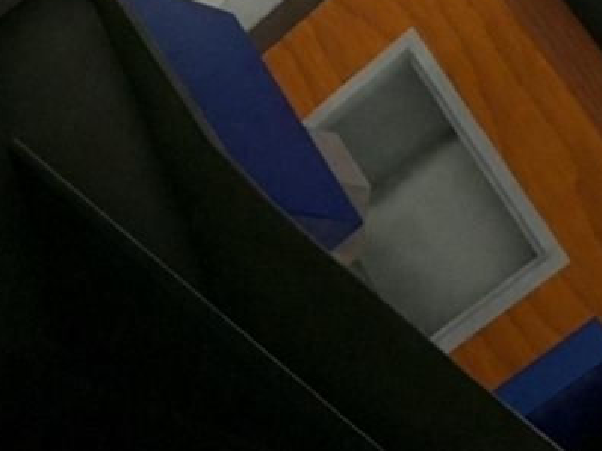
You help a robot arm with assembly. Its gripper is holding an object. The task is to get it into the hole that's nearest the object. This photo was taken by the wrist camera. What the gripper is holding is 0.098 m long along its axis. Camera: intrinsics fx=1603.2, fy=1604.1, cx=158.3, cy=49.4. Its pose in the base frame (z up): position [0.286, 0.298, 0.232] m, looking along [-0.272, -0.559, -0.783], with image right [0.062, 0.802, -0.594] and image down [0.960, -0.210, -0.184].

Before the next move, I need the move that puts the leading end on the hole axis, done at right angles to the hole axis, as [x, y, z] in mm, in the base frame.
[0.9, 2.3, 0.0]

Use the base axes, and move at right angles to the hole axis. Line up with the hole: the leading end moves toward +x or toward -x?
+x

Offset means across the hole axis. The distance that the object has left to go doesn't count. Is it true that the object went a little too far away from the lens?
Yes

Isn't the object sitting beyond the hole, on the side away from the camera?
Yes

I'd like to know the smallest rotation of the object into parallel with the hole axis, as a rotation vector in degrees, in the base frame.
[1, -2, 0]

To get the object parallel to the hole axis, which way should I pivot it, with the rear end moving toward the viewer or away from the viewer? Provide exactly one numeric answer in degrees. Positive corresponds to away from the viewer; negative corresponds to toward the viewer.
+1

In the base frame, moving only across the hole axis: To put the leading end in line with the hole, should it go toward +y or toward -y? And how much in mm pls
2 mm +y
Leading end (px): (296, 209)
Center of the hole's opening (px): (378, 226)
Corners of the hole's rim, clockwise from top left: (232, 200), (408, 51), (544, 256), (347, 405)
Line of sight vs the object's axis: 31 degrees
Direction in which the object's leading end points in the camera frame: [0.58, 0.16, 0.80]
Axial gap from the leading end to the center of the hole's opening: 16 mm
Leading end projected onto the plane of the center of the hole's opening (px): (362, 222)
